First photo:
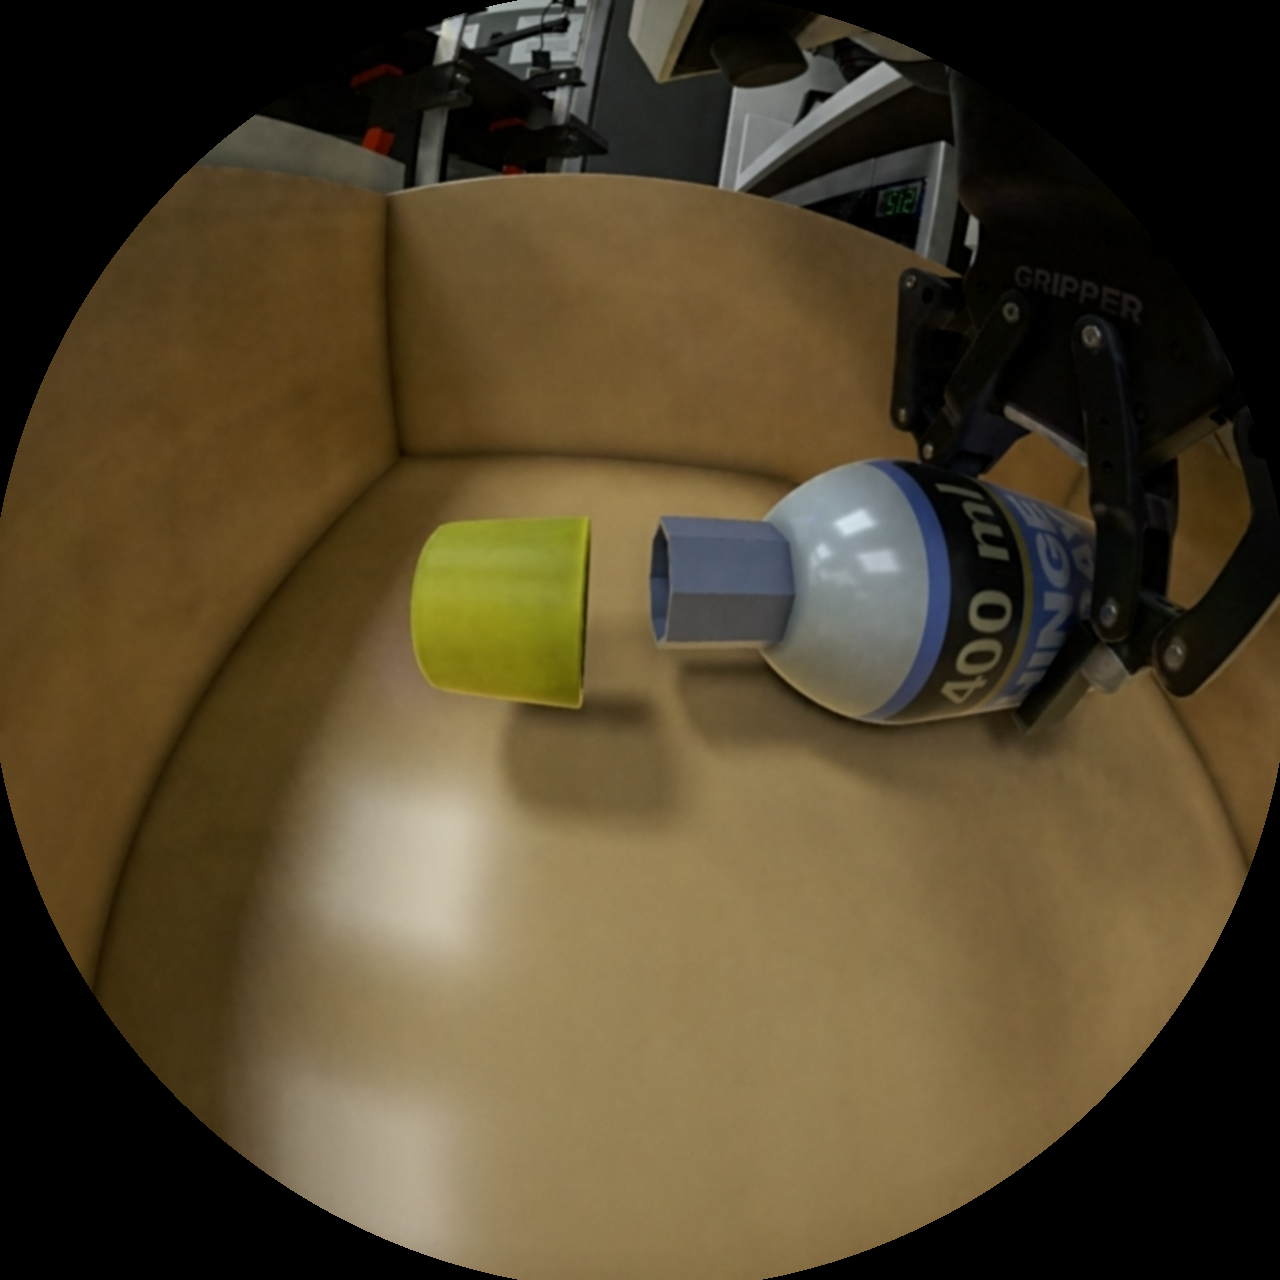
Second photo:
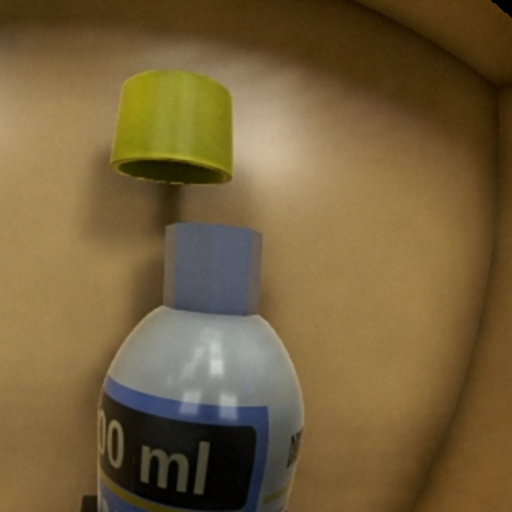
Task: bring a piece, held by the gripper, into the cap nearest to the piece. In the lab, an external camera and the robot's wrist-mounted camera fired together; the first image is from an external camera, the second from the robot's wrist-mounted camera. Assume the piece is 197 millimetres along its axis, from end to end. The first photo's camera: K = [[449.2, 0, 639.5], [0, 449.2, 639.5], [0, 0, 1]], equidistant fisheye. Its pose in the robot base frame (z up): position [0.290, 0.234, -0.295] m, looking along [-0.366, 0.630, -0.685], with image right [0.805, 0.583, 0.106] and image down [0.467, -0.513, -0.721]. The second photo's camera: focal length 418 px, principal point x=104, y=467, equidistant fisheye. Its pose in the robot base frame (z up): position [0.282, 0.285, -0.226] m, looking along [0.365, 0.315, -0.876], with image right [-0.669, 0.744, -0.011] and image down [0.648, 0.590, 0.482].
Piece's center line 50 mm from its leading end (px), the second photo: x=203, y=390
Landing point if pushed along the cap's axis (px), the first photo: x=588, y=579
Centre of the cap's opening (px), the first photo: x=585, y=612
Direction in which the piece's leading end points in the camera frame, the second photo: [0.01, -0.89, -0.46]
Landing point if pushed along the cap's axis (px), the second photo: x=218, y=182
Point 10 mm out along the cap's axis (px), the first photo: x=641, y=615
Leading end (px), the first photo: x=658, y=583

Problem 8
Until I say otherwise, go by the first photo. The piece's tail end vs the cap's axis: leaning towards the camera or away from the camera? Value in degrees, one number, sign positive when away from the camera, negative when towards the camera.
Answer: 2
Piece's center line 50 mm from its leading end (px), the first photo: x=861, y=589
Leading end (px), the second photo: x=214, y=228

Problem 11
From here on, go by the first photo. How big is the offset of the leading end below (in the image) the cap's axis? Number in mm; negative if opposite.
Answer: -6.3

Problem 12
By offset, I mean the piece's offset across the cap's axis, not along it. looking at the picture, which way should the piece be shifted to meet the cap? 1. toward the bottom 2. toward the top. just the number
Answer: 1
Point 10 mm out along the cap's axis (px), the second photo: x=168, y=206

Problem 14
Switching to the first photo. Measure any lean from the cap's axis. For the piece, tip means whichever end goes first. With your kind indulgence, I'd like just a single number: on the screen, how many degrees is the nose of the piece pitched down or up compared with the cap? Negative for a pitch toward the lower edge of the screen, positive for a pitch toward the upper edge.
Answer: -3°

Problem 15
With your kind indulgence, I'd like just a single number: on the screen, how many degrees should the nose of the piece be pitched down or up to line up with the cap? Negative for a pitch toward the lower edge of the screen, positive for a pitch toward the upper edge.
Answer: +3°
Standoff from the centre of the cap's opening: 14.5 mm
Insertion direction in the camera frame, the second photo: [0.07, -0.87, -0.48]
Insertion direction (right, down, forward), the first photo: [-0.99, -0.05, -0.10]
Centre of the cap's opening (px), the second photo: x=171, y=172

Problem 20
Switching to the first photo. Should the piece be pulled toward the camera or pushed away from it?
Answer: pulled

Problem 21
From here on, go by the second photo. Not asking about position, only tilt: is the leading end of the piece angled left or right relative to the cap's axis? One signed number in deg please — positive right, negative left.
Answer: -4

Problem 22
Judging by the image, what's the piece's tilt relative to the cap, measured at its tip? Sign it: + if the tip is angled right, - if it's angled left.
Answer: -4°
